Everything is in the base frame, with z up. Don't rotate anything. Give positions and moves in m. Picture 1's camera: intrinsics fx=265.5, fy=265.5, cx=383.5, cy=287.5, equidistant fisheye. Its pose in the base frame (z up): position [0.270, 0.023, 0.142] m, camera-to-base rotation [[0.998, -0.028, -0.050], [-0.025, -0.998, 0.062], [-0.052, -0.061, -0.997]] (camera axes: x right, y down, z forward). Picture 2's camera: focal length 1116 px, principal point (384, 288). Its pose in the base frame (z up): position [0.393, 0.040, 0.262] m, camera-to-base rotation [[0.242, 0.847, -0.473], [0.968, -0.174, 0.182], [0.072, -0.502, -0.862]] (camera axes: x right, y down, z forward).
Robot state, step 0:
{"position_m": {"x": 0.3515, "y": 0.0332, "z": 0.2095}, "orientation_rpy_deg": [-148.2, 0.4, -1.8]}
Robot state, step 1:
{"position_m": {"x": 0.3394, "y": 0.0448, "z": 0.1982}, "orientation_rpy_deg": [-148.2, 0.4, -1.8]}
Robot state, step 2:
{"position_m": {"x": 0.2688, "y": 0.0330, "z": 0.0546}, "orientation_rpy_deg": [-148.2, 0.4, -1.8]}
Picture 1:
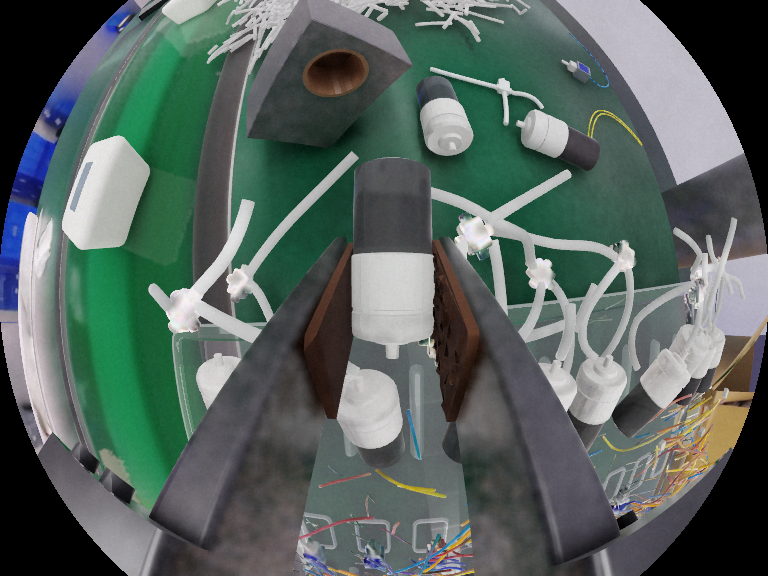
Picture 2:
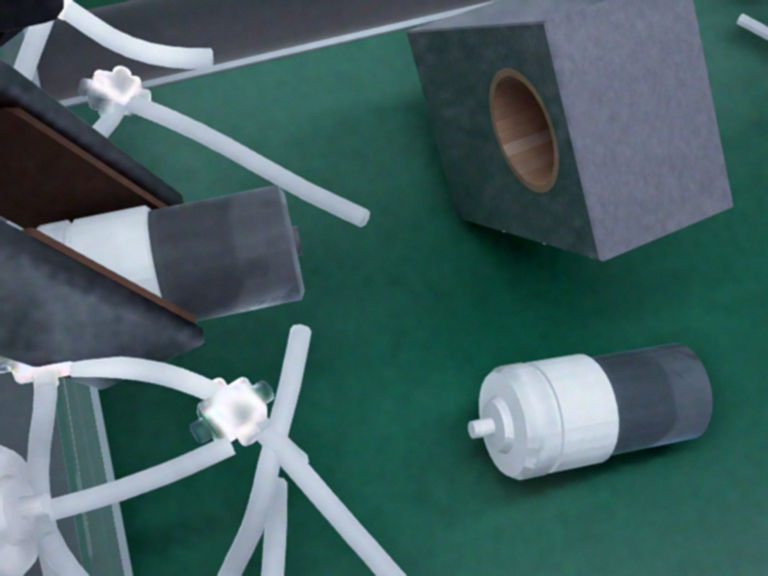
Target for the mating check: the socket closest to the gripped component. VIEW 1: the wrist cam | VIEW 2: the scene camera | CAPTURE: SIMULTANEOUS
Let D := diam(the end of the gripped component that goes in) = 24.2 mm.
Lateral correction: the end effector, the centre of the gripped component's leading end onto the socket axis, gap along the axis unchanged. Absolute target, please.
{"x": 0.2593, "y": 0.0308, "z": 0.0485}
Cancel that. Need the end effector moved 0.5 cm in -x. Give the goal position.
{"x": 0.2638, "y": 0.0330, "z": 0.0546}
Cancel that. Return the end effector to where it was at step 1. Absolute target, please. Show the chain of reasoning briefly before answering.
Now at {"x": 0.2688, "y": 0.0330, "z": 0.0546}
Move by {"x": 0.0706, "y": 0.0118, "z": 0.1436}
x: 0.2688 + 0.0706 = 0.3394
y: 0.0330 + 0.0118 = 0.0448
z: 0.0546 + 0.1436 = 0.1982
=> {"x": 0.3394, "y": 0.0448, "z": 0.1982}
